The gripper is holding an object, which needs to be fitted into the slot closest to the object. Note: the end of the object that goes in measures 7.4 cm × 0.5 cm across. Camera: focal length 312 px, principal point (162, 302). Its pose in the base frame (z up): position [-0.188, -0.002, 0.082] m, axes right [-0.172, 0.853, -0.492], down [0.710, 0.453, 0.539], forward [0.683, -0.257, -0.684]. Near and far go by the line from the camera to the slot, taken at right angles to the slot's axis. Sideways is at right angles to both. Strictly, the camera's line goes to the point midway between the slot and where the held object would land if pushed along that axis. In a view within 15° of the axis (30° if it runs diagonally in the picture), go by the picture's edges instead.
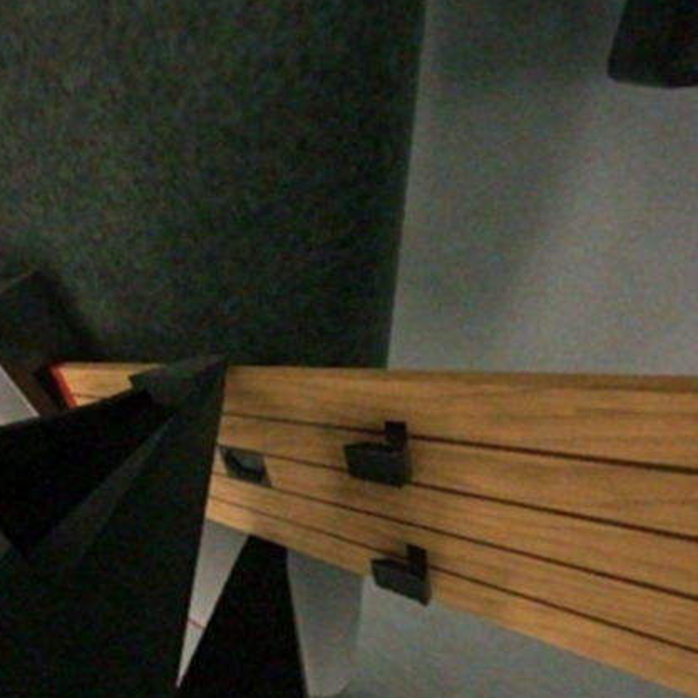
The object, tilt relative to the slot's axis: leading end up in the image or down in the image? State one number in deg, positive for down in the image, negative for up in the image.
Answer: 1
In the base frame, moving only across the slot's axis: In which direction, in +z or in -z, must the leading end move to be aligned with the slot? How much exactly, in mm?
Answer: 1.1 mm +z
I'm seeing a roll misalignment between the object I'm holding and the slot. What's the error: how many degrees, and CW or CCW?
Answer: 8° CW
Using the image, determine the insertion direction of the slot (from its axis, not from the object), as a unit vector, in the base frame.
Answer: [0.62, -0.79, 0.00]
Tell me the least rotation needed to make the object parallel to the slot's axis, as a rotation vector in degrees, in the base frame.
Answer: [1, 1, -1]
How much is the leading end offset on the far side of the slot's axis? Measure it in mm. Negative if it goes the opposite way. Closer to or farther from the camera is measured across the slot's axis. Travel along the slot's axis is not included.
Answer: 1.6
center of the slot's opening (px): (78, 424)
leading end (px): (85, 425)
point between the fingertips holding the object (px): (248, 453)
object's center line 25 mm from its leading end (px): (119, 432)
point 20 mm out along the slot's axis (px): (103, 430)
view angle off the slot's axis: 38 degrees
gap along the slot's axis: 4.0 mm
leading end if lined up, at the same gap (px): (82, 425)
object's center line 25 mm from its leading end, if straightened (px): (118, 434)
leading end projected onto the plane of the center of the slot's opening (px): (80, 424)
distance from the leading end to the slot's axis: 1.7 mm
